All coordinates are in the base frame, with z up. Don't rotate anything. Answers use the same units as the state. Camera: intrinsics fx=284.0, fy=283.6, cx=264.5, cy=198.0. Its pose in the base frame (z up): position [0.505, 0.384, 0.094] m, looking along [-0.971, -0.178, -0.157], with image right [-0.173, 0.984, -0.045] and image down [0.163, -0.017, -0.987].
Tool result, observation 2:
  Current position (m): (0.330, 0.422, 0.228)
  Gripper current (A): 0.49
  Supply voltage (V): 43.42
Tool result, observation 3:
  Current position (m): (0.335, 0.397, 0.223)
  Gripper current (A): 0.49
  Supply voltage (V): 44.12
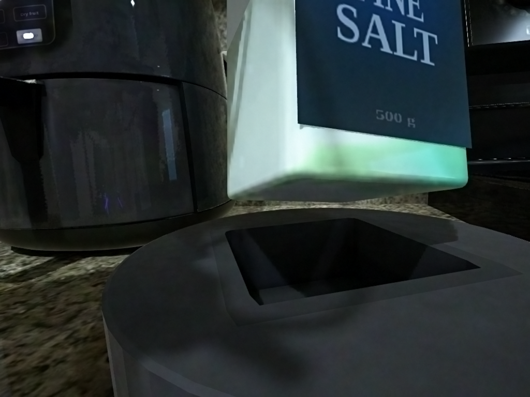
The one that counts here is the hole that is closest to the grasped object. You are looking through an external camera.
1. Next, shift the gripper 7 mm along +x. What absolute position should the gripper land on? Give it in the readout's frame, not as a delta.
(0.342, 0.397, 0.223)

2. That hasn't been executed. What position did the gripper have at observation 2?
(0.330, 0.422, 0.228)
